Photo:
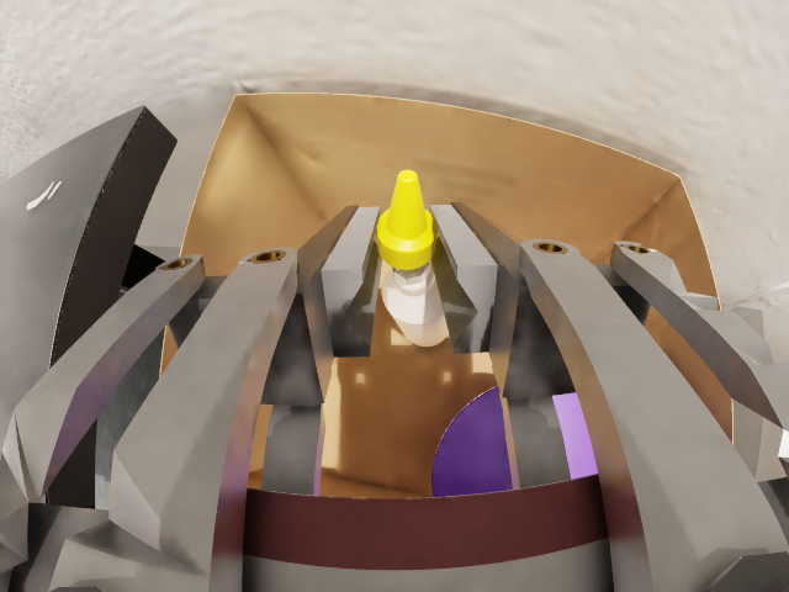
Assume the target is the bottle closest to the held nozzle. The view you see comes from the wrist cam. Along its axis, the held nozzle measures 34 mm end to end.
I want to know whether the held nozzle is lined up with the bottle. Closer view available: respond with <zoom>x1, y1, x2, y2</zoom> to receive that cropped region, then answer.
<zoom>330, 130, 480, 280</zoom>
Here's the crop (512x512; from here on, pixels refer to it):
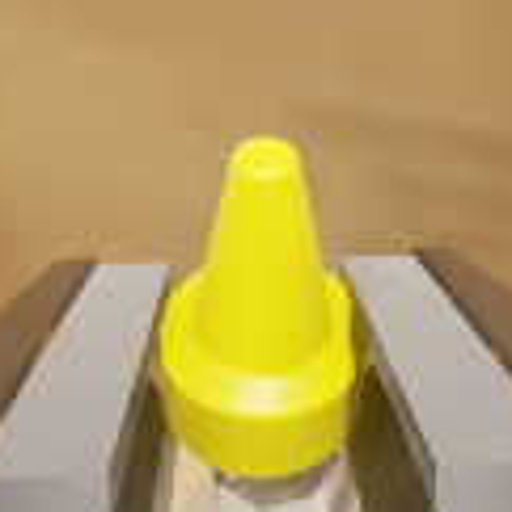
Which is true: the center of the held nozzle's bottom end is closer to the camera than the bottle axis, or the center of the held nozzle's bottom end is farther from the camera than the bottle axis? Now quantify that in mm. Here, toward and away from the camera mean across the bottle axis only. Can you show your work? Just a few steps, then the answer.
Leading end at [261, 398], bottle at [272, 444]
Gap along the axis ≈ 13.9 mm
Pushed straight on, it lands at [275, 448]
Its miss has a component of 4.0 px closer to the camera
Scale that way ≈ 8.11 px/mm
Offset = 4.0 / 8.11 = 0.5 mm
Answer: 0.5 mm closer
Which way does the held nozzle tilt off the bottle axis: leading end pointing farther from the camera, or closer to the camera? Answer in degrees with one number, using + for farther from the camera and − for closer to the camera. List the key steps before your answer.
Leading end at [261, 398]
30 mm back along its center line: [264, 189]
If it were straight, that would be at [216, 245]
The difference has a component of 46.3 px farther from the camera
At about 10.2 px/mm, that's 46.3 / 10.2 = 4.5 mm
Its top leans asin(4.5 / 30) = 9° that way, so its leading end points closer to the camera
Answer: -9
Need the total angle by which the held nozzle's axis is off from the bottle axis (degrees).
13
